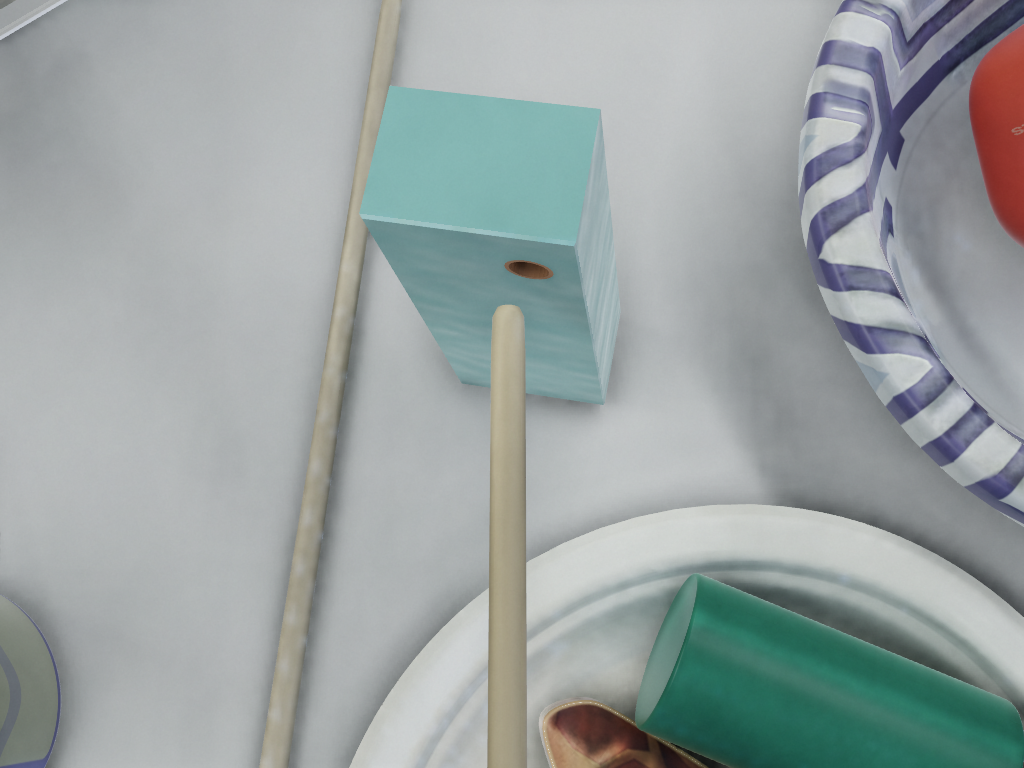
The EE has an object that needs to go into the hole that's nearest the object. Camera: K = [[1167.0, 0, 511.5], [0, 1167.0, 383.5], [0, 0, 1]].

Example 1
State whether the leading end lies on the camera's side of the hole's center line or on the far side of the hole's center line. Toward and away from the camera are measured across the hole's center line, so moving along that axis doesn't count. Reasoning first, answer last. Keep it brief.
Leading end at (508,309), hole at (528,269)
Gap along the axis ≈ 7.3 mm
Pushed straight in, it lands at (517,261)
Its miss has a component of 6.6 px towards the camera
Scale that way ≈ 2.4 px/mm
Offset = 6.6 / 2.4 = 2.8 mm
Answer: Camera's side
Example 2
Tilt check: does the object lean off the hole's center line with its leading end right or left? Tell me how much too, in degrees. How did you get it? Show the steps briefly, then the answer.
Leading end at (508,309)
50 mm back along its center line: (507,676)
If it were straight, that would be at (436,671)
The difference has a component of 69.9 px right
At about 7.83 px/mm, that's 69.9 / 7.83 = 8.9 mm
Its rear end leans asin(8.9 / 50) = 10° that way, so its leading end points left
Answer: 10 deg left
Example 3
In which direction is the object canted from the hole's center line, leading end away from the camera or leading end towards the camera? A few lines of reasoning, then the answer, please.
If it were straight, the object would be seen about 72° from end-on
It's seen about 68° from end-on
Its rear end leans 72 - 68 = 4° towards the camera, so its leading end points away from the camera
Answer: Away
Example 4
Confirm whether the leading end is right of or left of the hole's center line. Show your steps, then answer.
Leading end at (508,309), hole at (528,269)
Gap along the axis ≈ 7.3 mm
Pushed straight in, it lands at (517,261)
Its miss has a component of 12.4 px left
Scale that way ≈ 7.02 px/mm
Offset = 12.4 / 7.02 = 1.8 mm
Answer: Left
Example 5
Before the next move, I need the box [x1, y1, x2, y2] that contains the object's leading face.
[492, 303, 524, 315]
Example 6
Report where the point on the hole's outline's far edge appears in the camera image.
(527,276)
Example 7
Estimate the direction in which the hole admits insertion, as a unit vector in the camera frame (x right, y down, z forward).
[0.19, -0.95, 0.24]
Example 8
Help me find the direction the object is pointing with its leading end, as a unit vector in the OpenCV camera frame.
[0.00, -0.95, 0.32]
